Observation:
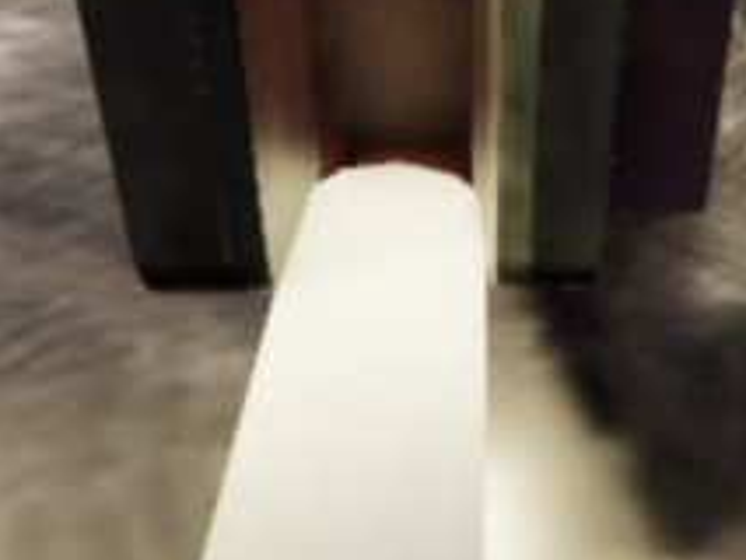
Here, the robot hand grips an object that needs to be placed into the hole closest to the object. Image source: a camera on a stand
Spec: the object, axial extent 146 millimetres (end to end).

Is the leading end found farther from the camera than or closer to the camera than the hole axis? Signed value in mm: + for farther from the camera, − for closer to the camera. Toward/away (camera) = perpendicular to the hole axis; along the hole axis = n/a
-0.6
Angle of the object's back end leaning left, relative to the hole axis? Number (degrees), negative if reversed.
0
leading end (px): [397, 171]
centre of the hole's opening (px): [423, 160]
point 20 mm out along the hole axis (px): [425, 262]
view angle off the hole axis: 21 degrees
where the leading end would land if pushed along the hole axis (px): [398, 150]
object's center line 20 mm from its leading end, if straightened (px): [391, 286]
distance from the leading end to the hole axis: 2.1 mm
